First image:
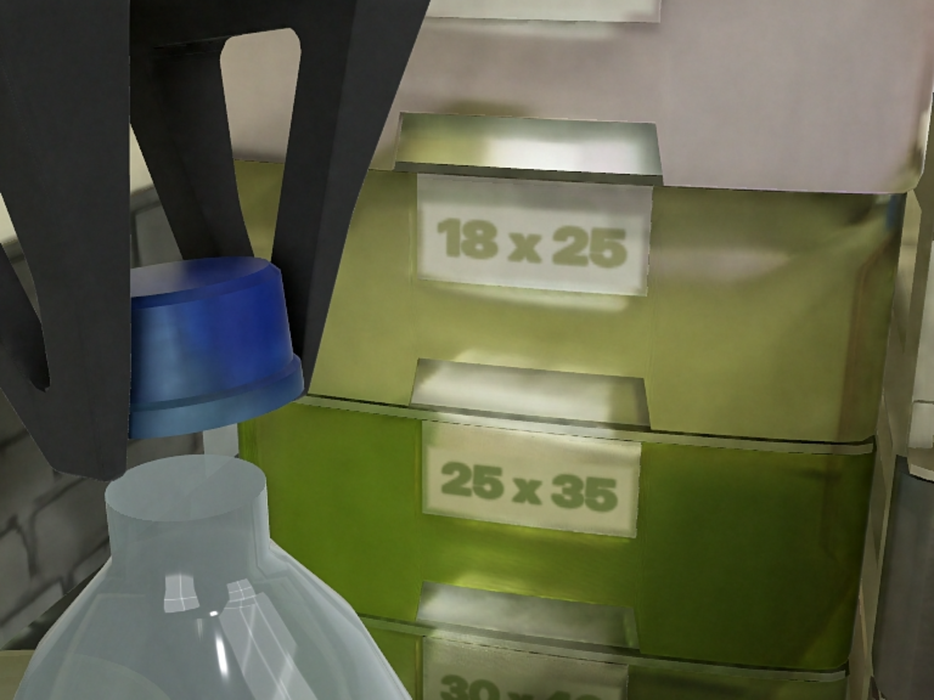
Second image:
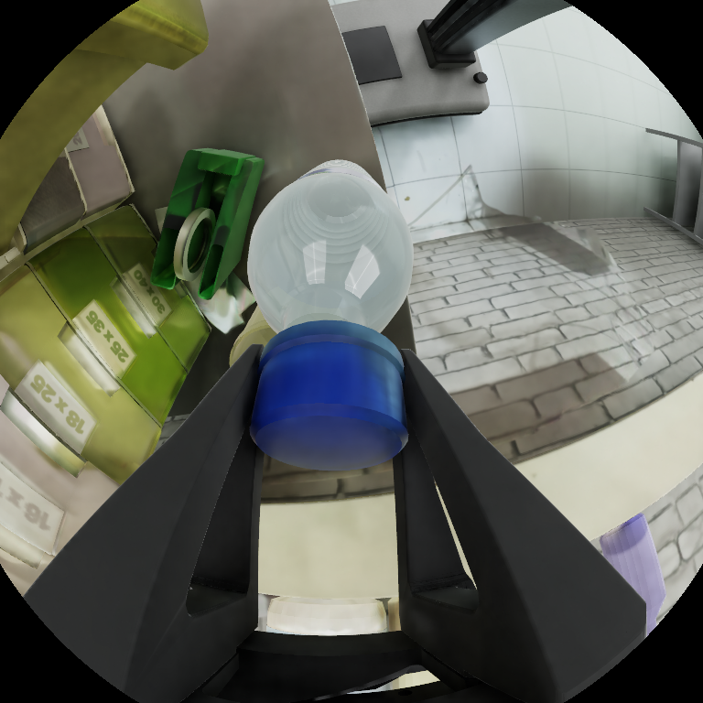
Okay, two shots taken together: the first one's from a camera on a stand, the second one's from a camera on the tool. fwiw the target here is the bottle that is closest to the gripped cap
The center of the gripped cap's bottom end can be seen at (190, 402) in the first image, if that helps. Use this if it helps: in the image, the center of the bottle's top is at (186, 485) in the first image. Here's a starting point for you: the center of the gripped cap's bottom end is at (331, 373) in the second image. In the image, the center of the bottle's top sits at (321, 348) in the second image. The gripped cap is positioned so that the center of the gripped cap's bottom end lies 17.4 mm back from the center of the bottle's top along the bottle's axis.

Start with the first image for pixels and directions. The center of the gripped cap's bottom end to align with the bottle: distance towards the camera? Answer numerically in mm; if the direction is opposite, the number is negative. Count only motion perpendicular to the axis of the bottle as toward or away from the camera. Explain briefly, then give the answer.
The first image: leading end at (190, 402), bottle at (186, 485)
The second image: leading end at (331, 373), bottle at (321, 348)
Let g be the gap along the axis, d the offset away from the first image's camera, and s the offset to the right in the first image
s ≈ 1.8 mm
In the first image it looks 12.8 mm out along the axis: 0.91 g + 0.41 d = 12.8
In the second image it looks 2.9 mm across the axis (right is positive): -0.59 d - 0.81 s = 2.9
Solving: g = 17.4 mm, d = -7.4 mm
So: -7.4
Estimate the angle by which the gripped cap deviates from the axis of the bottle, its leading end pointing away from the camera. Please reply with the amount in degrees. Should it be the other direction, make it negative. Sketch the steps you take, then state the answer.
If it were straight, the gripped cap would be seen about 69° from end-on
It's seen about 76° from end-on
Its rear end leans 76 - 69 = 7° further from the camera, so its leading end points nearer to the camera
So: -7
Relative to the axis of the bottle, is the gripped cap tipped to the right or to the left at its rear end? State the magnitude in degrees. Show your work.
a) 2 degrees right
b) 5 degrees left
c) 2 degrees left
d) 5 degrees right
Leading end at (190, 402)
20 mm back along its center line: (169, 276)
If it were straight, that would be at (180, 278)
The difference has a component of 11.4 px to the left
At about 6.8 px/mm, that's 11.4 / 6.8 = 1.7 mm
Its rear end leans asin(1.7 / 20) = 5° that way, so its leading end points to the right
So: b
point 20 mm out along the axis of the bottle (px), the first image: (176, 371)
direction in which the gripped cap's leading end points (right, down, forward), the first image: [0.11, 0.97, 0.23]
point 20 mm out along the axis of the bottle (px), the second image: (317, 398)
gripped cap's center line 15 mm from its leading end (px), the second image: (329, 428)
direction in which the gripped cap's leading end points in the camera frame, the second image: [-0.01, -0.75, 0.66]
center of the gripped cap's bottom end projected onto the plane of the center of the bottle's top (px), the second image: (333, 331)
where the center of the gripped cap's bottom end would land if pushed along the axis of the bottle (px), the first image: (198, 503)
